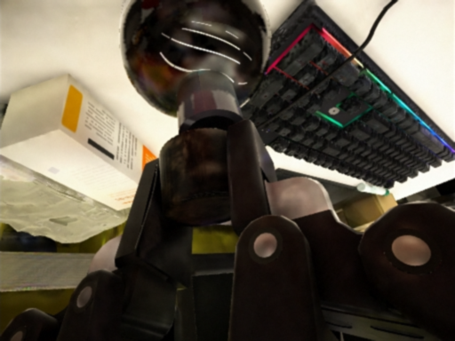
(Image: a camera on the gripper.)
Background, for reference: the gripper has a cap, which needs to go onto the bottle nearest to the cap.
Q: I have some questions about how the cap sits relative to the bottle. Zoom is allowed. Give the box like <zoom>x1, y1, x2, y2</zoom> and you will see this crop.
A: <zoom>100, 90, 280, 270</zoom>
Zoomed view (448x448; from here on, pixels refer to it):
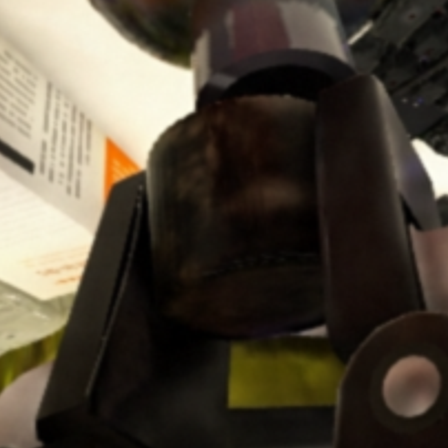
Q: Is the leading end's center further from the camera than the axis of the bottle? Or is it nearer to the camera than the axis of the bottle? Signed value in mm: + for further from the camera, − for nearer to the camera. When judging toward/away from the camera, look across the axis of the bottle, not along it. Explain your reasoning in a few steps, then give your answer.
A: Leading end at (252, 160), bottle at (279, 107)
Gap along the axis ≈ 5.9 mm
Pushed straight on, it lands at (246, 123)
Its miss has a component of 11.6 px further from the camera
Scale that way ≈ 4.47 px/mm
Offset = 11.6 / 4.47 = 2.6 mm
Answer: 2.6
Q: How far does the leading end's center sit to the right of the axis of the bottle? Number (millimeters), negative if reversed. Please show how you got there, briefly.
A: Leading end at (252, 160), bottle at (279, 107)
Gap along the axis ≈ 5.9 mm
Pushed straight on, it lands at (246, 123)
Its miss has a component of 34.8 px to the left
Scale that way ≈ 7.52 px/mm
Offset = 34.8 / 7.52 = 4.6 mm
Answer: -4.6
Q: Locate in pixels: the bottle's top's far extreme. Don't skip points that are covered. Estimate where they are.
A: (284, 152)
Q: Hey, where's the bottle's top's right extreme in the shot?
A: (362, 94)
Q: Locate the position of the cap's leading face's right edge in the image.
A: (353, 144)
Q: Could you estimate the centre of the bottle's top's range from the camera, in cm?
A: 8.6 cm
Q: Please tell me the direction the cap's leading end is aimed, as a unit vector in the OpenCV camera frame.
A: [-0.17, -0.86, 0.48]
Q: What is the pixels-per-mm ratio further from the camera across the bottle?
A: 4.6
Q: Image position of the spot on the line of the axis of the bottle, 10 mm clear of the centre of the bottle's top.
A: (290, 171)
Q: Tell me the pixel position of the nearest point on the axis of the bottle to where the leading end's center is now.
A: (285, 143)
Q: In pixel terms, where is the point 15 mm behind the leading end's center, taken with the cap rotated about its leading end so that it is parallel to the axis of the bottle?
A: (267, 264)
